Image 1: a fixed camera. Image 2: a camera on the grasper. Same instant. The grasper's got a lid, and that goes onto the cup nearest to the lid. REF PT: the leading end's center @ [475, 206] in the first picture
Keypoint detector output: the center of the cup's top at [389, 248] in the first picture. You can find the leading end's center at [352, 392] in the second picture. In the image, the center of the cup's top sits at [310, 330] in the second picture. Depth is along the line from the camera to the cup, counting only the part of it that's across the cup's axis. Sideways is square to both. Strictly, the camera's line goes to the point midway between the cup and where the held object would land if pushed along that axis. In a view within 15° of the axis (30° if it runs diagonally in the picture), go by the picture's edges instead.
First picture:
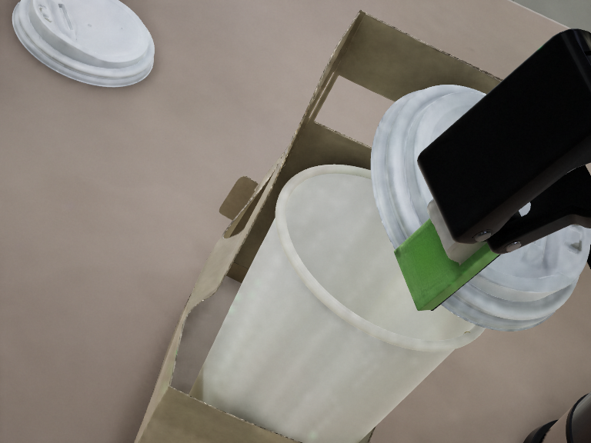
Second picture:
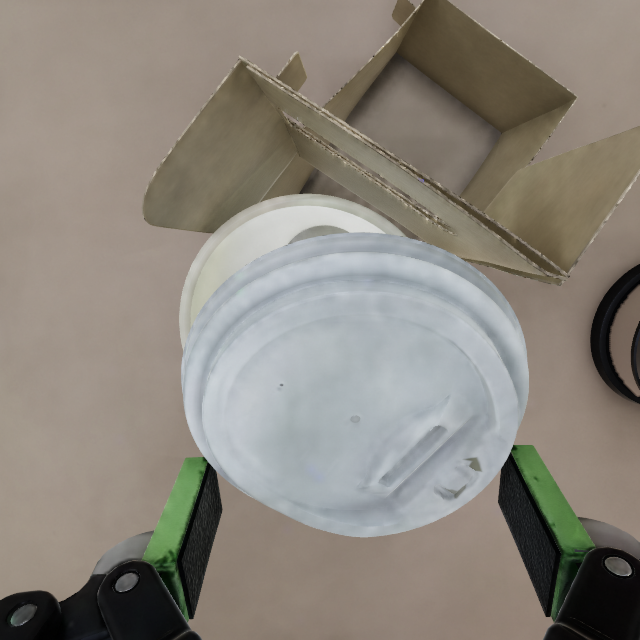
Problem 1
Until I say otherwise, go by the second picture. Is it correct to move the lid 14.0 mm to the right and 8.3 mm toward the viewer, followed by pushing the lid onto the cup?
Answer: Not yet. That move goes the wrong way. Swing the lid's tail end 3° to the left and 19° toward the viewer, pivoting on its leading end. Move the lid 14.0 mm to the left and 8.3 mm toward the viewer. Then push it straight on.
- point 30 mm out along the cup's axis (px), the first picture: [430, 192]
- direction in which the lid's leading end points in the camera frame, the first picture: [-0.55, 0.39, 0.74]
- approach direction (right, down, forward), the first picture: [-0.43, 0.67, 0.60]
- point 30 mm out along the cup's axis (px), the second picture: [304, 356]
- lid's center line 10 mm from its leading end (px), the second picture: [354, 418]
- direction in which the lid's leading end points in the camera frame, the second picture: [0.00, -0.52, 0.85]
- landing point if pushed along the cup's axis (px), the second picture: [350, 357]
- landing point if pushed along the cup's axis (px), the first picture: [428, 268]

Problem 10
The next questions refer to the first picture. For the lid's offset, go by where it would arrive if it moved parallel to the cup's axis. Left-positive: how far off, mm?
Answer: -15.6 mm
